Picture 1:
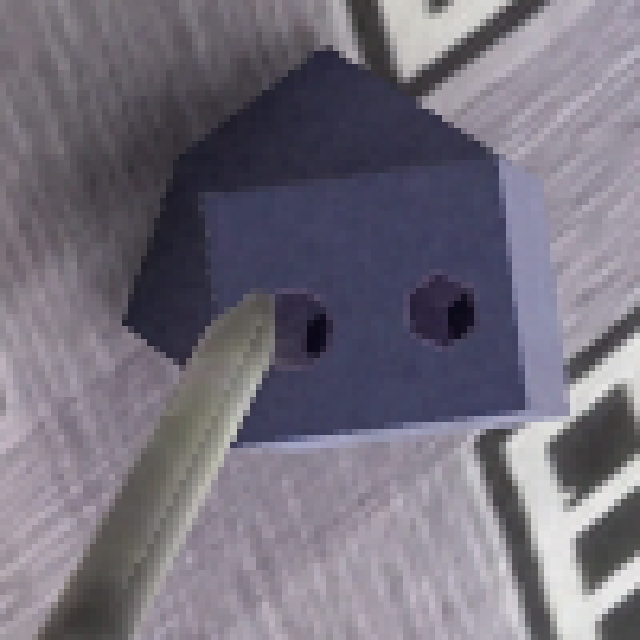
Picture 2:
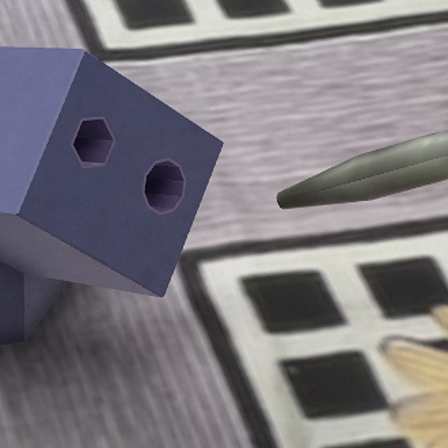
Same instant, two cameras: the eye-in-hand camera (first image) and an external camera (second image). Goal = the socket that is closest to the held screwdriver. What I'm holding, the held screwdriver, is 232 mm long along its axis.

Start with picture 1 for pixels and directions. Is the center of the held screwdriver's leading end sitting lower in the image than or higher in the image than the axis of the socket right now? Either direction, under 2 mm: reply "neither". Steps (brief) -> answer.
Leading end at (260, 304), socket at (293, 329)
Gap along the axis ≈ 27.1 mm
Pushed straight in, it lands at (314, 317)
Its miss has a component of 12.7 px toward the top of the picture
Scale that way ≈ 10.11 px/mm
Offset = 12.7 / 10.11 = 1.3 mm
So: neither
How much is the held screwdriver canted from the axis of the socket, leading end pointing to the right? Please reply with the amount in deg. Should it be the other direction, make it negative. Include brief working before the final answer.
Leading end at (260, 304)
50 mm back along its center line: (180, 459)
If it were straight, that would be at (135, 275)
The difference has a component of 38.3 px to the right
At about 12.28 px/mm, that's 38.3 / 12.28 = 3.1 mm
Its tail end leans asin(3.1 / 50) = 4° that way, so its leading end points to the left
So: -4
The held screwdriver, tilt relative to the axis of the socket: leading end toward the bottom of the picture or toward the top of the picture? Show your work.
Leading end at (260, 304)
50 mm back along its center line: (180, 459)
If it were straight, that would be at (135, 275)
The difference has a component of 183.1 px toward the bottom of the picture
At about 12.57 px/mm, that's 183.1 / 12.57 = 14.6 mm
Its tail end leans asin(14.6 / 50) = 17° that way, so its leading end points toward the top of the picture
So: up
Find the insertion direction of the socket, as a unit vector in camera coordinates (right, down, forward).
[0.14, -0.03, 0.99]
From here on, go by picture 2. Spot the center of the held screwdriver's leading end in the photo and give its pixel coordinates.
(282, 200)
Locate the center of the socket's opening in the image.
(164, 186)
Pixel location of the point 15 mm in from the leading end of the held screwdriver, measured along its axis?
(369, 176)
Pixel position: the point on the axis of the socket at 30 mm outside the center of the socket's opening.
(310, 202)
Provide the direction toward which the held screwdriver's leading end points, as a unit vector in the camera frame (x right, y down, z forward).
[-0.71, 0.21, 0.67]
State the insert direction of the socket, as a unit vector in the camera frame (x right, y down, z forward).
[-0.65, -0.08, 0.75]
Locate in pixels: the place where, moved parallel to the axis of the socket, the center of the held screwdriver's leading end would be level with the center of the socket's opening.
(151, 186)
